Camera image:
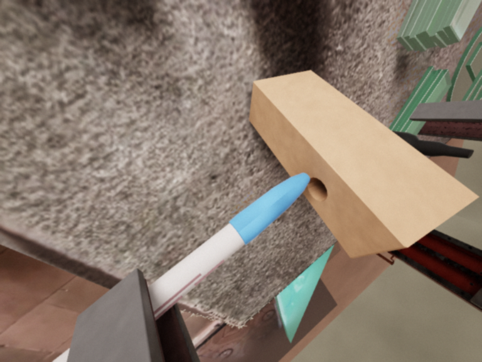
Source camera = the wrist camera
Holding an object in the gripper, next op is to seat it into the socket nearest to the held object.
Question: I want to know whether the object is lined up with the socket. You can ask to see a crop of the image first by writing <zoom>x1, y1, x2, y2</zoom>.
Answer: <zoom>210, 80, 350, 220</zoom>
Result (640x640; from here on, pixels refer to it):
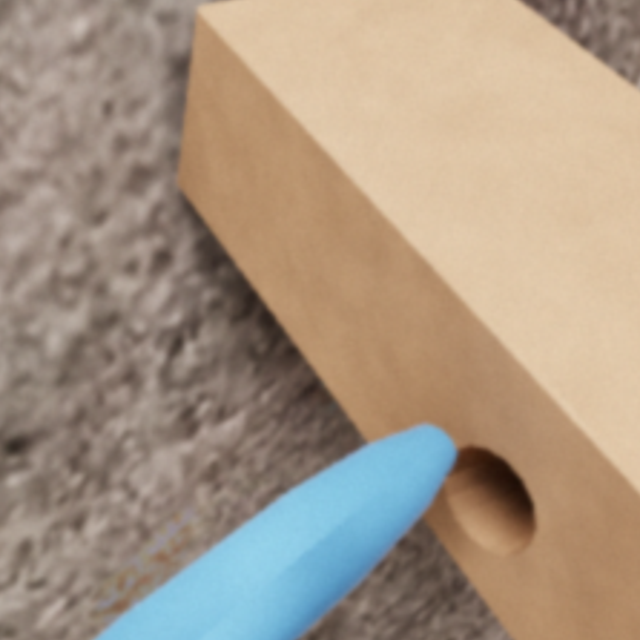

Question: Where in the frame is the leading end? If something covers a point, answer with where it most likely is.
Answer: [441, 439]

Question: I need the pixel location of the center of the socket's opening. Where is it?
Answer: [486, 500]

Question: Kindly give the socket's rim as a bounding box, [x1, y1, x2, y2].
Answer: [444, 445, 535, 555]

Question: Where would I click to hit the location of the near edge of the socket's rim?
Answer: [526, 487]

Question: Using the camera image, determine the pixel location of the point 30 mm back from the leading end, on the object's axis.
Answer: [257, 590]

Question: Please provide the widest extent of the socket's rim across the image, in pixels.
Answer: 120 px

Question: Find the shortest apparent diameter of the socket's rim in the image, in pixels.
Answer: 75 px

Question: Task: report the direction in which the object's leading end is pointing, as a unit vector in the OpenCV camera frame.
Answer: [0.78, -0.55, 0.31]

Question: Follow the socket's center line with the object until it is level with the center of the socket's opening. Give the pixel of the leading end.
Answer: [472, 427]

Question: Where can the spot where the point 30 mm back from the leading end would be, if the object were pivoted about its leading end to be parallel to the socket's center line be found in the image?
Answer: [222, 530]

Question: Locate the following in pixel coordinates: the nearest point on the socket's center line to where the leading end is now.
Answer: [457, 514]

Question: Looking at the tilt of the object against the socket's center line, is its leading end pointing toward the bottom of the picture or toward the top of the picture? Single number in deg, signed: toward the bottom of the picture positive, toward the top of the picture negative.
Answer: -14.2

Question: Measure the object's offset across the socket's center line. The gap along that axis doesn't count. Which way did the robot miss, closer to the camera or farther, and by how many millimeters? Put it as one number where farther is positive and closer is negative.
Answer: -4 mm

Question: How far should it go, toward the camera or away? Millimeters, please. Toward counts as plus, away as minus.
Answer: -4 mm

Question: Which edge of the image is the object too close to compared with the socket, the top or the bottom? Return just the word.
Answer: top

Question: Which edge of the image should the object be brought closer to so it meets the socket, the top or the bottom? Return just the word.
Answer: bottom

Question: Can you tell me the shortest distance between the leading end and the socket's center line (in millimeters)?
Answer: 10 mm
